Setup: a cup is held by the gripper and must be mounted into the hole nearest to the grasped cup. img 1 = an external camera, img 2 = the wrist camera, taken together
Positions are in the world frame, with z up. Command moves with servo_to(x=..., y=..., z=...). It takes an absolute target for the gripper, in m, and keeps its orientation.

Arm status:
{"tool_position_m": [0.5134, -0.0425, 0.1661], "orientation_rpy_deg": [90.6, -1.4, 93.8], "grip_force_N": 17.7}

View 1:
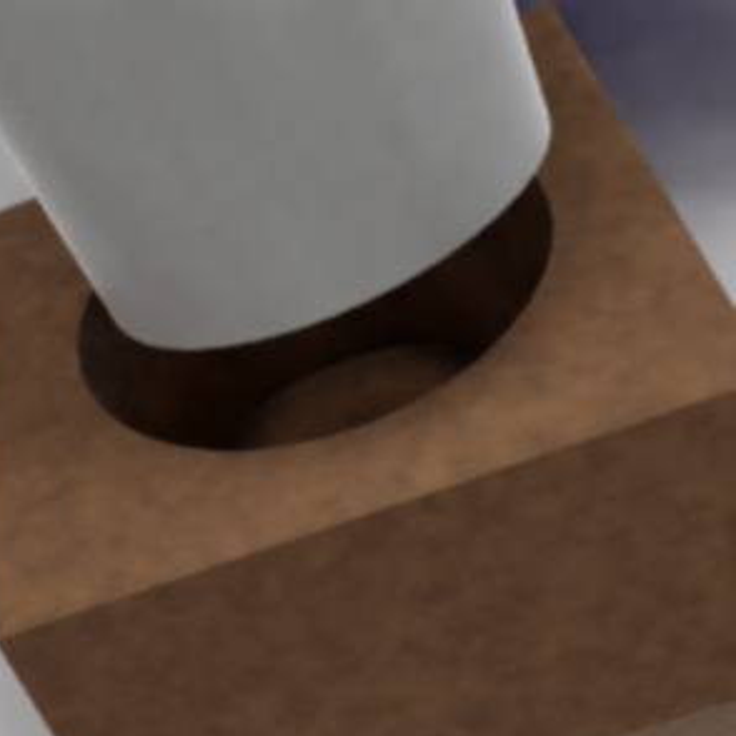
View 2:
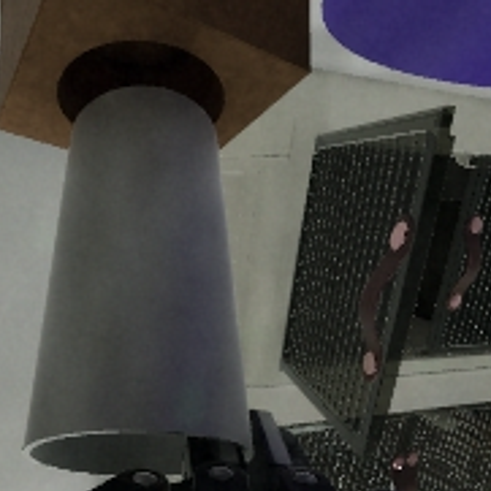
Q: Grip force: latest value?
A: 17.7 N
